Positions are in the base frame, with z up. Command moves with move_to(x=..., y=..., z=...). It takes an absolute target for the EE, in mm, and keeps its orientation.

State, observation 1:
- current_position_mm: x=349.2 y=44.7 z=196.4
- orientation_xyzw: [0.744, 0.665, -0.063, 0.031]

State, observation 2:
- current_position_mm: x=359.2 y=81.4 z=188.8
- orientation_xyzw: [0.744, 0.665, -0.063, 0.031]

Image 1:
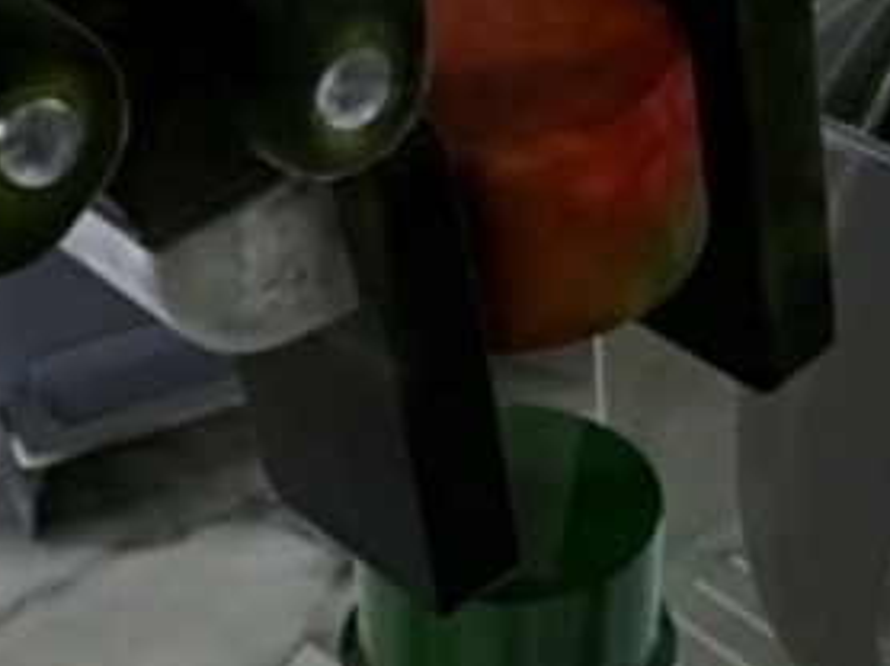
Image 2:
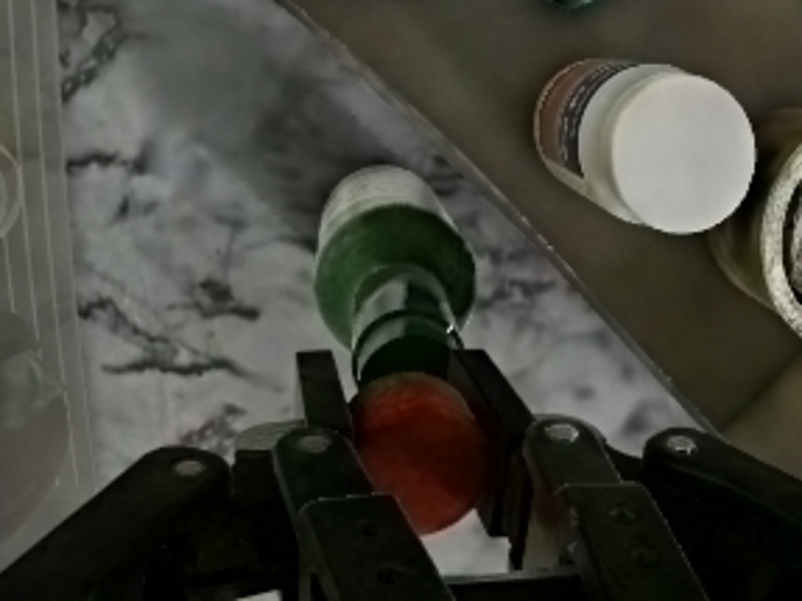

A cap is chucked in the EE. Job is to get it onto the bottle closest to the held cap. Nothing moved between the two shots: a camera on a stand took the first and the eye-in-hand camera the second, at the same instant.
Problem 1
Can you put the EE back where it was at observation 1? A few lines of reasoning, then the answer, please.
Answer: Now at x=359.2 y=81.4 z=188.8
Move by x=-10.0 y=-36.7 z=7.6
x: 359.2 - 10.0 = 349.2
y: 81.4 - 36.7 = 44.7
z: 188.8 + 7.6 = 196.4
=> move_to(x=349.2, y=44.7, z=196.4)
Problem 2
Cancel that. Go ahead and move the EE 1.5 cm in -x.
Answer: move_to(x=344.2, y=81.4, z=188.8)
